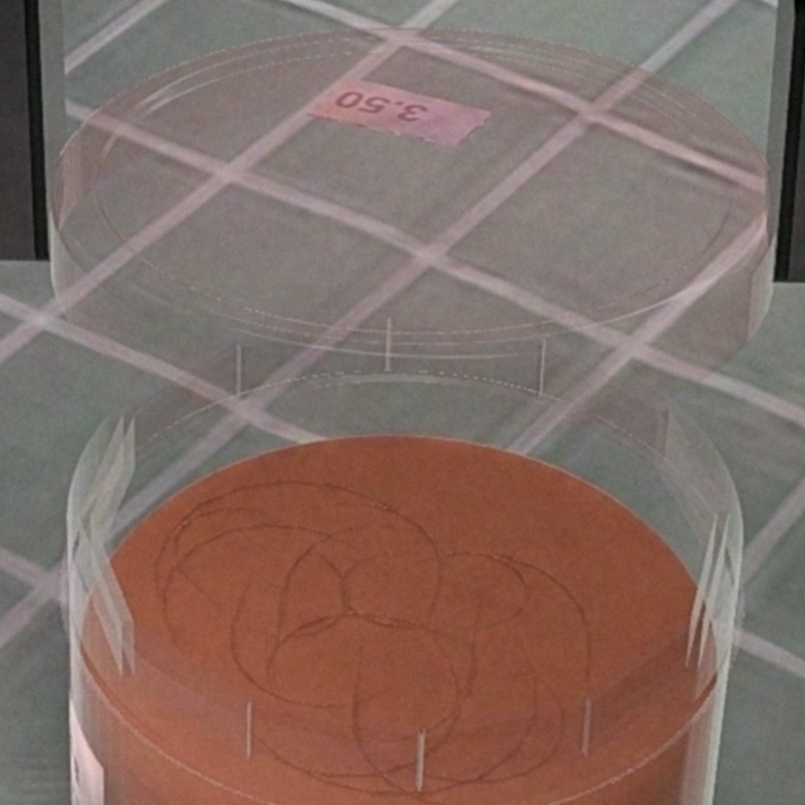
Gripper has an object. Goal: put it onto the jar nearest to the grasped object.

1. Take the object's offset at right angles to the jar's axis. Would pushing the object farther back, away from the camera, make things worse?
Yes

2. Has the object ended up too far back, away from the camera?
Yes

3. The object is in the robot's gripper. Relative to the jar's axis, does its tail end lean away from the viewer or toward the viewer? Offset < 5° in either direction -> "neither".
Away

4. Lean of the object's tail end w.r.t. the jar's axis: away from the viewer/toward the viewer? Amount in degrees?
8° away

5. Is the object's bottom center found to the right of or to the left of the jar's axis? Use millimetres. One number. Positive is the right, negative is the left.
-0.5

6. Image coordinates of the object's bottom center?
(411, 260)

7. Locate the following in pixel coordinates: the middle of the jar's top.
(405, 512)

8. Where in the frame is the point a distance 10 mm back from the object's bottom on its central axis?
(413, 182)

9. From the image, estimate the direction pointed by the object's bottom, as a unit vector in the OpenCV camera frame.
[-0.01, 0.86, 0.52]

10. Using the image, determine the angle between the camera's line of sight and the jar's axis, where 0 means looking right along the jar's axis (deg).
50

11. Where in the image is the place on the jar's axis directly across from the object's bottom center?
(413, 333)

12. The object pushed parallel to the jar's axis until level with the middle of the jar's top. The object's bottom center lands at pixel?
(404, 438)

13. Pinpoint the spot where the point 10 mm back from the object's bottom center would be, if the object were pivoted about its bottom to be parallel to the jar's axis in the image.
(414, 189)
